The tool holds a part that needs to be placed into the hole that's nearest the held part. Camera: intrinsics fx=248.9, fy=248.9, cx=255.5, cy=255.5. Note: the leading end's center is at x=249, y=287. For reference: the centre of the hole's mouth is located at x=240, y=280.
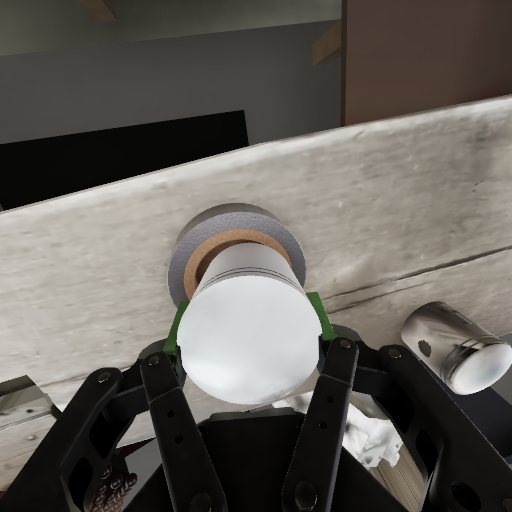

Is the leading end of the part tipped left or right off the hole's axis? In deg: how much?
Right, 6 degrees

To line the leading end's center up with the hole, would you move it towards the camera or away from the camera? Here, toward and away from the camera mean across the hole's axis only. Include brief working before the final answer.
Leading end at x=249, y=287, hole at x=240, y=280
Gap along the axis ≈ 9.9 mm
Pushed straight in, it lands at x=247, y=280
Its miss has a component of 2.0 px away from the camera
Scale that way ≈ 1.08 px/mm
Offset = 2.0 / 1.08 = 1.9 mm
So: Towards

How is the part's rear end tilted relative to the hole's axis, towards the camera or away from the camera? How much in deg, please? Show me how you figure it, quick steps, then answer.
Leading end at x=249, y=287
50 mm back along its center line: x=250, y=319
If it were straight, that would be at x=262, y=332
The difference has a component of 13.7 px towards the camera
At about 1.35 px/mm, that's 13.7 / 1.35 = 10.1 mm
Its rear end leans asin(10.1 / 50) = 12° that way, so its leading end points away from the camera
So: Towards, 12 degrees

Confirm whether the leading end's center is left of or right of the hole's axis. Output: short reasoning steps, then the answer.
Leading end at x=249, y=287, hole at x=240, y=280
Gap along the axis ≈ 9.9 mm
Pushed straight in, it lands at x=247, y=280
Its miss has a component of 7.2 px right
Scale that way ≈ 1.26 px/mm
Offset = 7.2 / 1.26 = 5.7 mm
So: Right
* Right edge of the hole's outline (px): x=282, y=269
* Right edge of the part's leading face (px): x=293, y=276
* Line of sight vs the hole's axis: 31 degrees
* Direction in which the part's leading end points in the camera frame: [-0.03, -0.25, 0.97]
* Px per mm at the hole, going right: 1.3
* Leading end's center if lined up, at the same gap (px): x=241, y=287
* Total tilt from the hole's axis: 13 degrees
